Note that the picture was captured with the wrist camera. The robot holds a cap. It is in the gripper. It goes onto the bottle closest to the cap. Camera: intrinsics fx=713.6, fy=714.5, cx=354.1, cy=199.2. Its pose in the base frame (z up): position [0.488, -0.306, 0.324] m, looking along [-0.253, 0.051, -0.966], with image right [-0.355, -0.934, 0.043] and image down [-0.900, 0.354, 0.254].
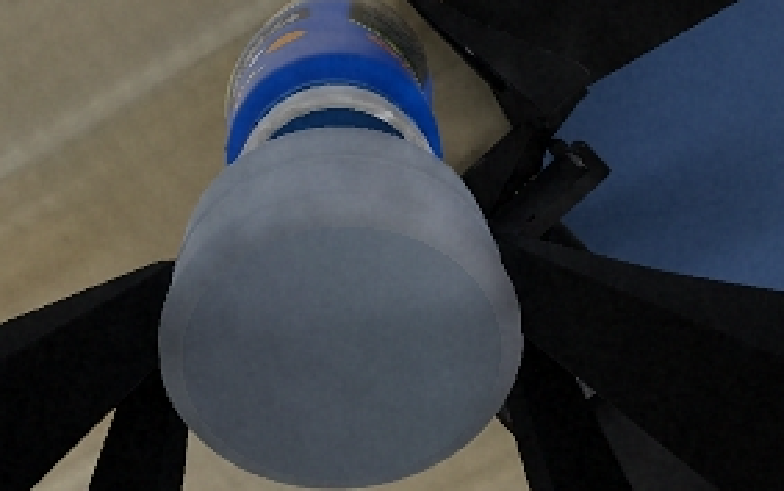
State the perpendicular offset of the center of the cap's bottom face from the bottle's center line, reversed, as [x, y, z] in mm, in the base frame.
[2.8, -1.6, 0.0]

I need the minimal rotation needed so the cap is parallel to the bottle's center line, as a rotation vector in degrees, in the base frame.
[4, 12, 0]

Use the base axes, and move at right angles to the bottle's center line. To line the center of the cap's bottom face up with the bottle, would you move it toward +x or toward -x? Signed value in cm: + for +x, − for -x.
0.28

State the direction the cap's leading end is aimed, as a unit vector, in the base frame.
[0.20, -0.06, -0.98]

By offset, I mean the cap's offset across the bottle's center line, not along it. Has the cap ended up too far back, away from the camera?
Yes

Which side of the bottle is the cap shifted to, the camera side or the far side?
The far side, 3.2 mm.

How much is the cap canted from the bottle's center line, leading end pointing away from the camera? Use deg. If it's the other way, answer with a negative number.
-12.1
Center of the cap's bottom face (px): [337, 268]
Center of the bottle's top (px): [337, 199]
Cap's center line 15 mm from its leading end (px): [341, 337]
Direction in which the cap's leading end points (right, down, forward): [-0.05, -0.45, 0.89]
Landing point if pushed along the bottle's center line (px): [334, 217]
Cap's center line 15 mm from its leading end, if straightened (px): [340, 313]
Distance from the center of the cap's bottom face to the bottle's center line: 0.33 cm
